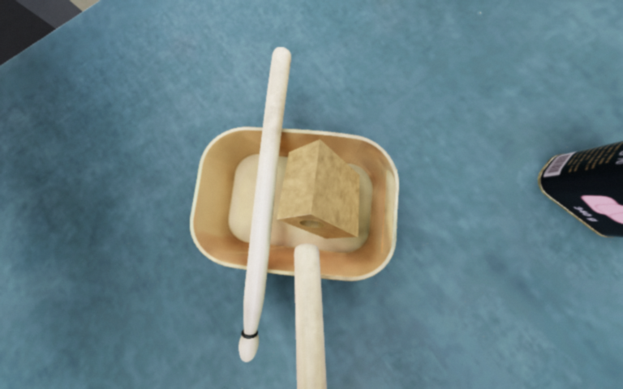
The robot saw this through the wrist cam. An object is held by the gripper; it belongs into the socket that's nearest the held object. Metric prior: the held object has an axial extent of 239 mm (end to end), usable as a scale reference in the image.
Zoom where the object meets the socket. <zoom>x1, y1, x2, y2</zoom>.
<zoom>210, 170, 380, 340</zoom>
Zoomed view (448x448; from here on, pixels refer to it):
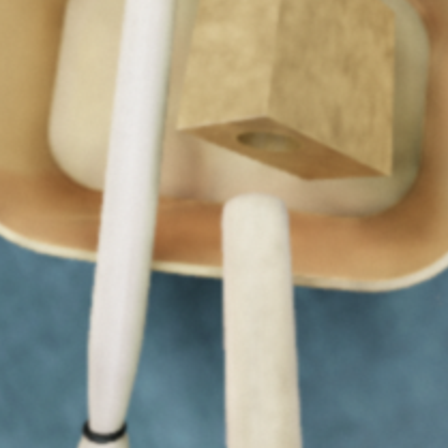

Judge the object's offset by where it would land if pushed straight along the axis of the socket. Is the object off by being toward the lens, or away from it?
Toward the lens, 9.6 mm.

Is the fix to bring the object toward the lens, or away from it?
Away from the lens, 9.6 mm.

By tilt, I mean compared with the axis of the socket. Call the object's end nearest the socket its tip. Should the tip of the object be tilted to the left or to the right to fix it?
The tip should be tilted to the right.

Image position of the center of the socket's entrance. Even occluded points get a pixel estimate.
[269, 142]

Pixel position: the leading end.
[254, 196]

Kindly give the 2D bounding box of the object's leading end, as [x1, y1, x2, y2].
[225, 190, 283, 201]

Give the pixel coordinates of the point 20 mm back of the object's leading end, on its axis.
[257, 286]

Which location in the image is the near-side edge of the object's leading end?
[254, 190]

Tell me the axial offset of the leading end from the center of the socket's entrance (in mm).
16.3 mm

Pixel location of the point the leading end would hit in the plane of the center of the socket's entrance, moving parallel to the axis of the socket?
[262, 131]
